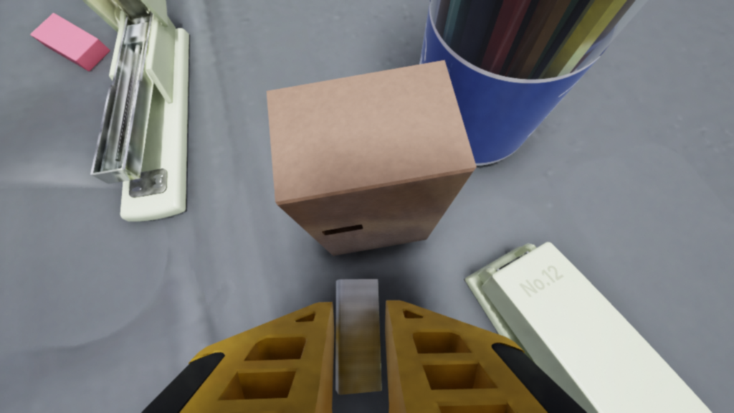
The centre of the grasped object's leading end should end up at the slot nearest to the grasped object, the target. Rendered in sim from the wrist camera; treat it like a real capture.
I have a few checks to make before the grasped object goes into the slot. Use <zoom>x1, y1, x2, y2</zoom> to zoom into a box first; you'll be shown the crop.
<zoom>220, 143, 490, 413</zoom>
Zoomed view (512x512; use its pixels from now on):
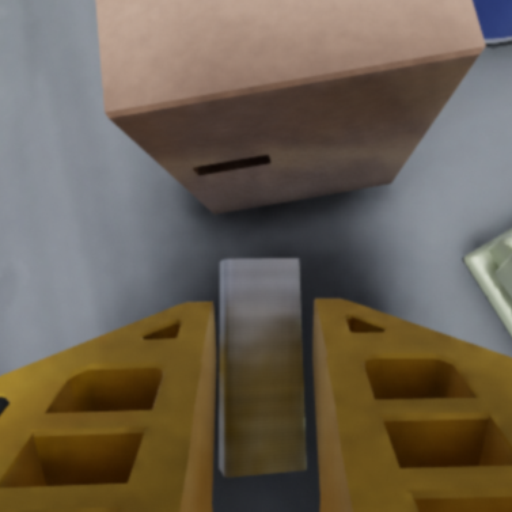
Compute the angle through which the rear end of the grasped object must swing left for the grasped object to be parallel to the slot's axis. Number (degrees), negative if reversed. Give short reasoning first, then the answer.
Leading end at (259, 260)
30 mm back along its center line: (262, 457)
If it were straight, that would be at (289, 455)
The difference has a component of 26.6 px left
At about 6.46 px/mm, that's 26.6 / 6.46 = 4.1 mm
Its rear end leans asin(4.1 / 30) = 8° that way, so its leading end points right
=> -8
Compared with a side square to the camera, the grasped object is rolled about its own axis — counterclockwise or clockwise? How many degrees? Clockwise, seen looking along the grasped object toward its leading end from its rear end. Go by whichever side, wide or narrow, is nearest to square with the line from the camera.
12° clockwise
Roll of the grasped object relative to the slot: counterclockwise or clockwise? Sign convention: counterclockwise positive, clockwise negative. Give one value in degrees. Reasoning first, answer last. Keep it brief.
Across its leading end, its midline runs from (222, 260) to (295, 259)
Matched to the slot, that would run from (222, 261) to (297, 258)
So it's rolled about 17° clockwise
=> -17
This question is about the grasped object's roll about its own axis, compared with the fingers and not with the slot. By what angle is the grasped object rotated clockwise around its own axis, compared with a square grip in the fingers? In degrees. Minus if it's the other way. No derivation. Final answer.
12
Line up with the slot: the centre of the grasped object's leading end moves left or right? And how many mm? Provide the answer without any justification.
2.2 mm left
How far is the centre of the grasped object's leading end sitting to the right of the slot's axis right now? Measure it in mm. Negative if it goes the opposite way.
2.2
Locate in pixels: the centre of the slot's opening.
(232, 165)
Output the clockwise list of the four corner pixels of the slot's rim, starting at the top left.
(191, 167), (268, 154), (271, 163), (198, 175)
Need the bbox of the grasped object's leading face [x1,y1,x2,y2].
[219, 258, 300, 261]
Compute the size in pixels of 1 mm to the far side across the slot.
1.3
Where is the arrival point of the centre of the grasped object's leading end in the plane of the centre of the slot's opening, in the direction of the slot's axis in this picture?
(245, 163)
